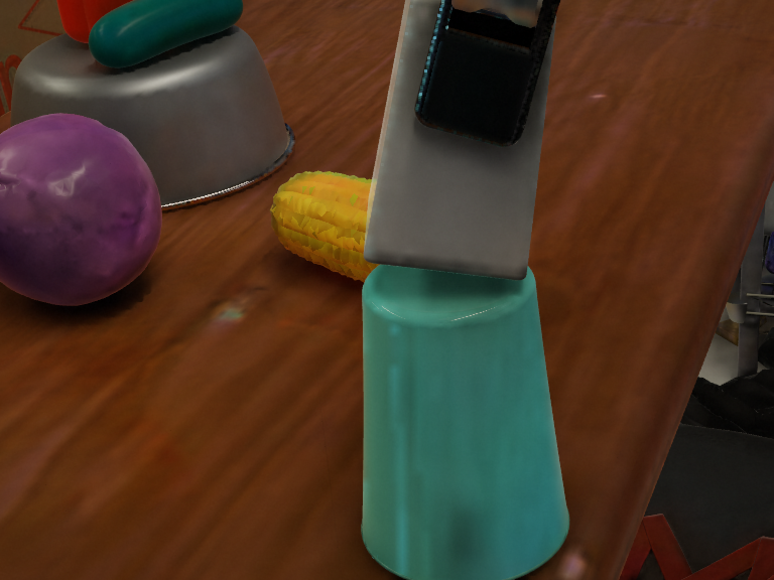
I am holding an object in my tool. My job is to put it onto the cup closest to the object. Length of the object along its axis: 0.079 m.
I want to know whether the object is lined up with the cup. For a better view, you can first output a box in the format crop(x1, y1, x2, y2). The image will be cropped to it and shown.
crop(290, 20, 630, 360)
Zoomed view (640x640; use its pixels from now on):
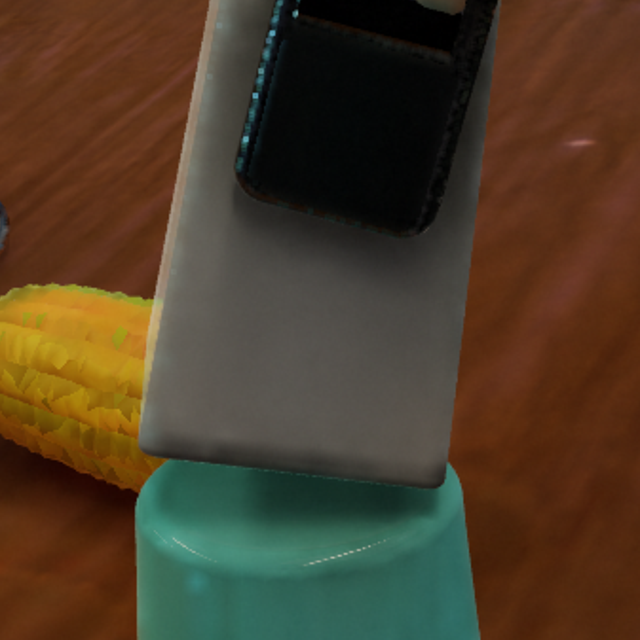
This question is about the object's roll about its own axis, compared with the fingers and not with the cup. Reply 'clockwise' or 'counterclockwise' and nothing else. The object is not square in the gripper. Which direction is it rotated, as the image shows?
counterclockwise
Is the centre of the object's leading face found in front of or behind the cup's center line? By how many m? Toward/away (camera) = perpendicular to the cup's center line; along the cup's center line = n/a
0.0056 m behind
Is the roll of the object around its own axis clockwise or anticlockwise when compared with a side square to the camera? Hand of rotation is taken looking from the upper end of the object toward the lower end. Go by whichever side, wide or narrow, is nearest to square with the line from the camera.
anticlockwise
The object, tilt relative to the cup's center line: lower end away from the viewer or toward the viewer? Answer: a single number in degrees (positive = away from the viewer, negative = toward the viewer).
-1
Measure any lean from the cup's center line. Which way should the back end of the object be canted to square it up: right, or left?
It should be canted left.
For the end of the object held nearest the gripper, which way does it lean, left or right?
right
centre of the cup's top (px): (296, 484)
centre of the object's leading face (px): (288, 414)
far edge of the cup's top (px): (291, 416)
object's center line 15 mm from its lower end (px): (306, 296)
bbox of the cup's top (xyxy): [137, 416, 457, 559]
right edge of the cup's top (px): (458, 472)
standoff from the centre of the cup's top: 0.0065 m
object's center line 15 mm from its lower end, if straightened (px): (279, 296)
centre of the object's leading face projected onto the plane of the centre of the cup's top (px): (291, 463)
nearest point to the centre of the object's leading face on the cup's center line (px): (293, 434)
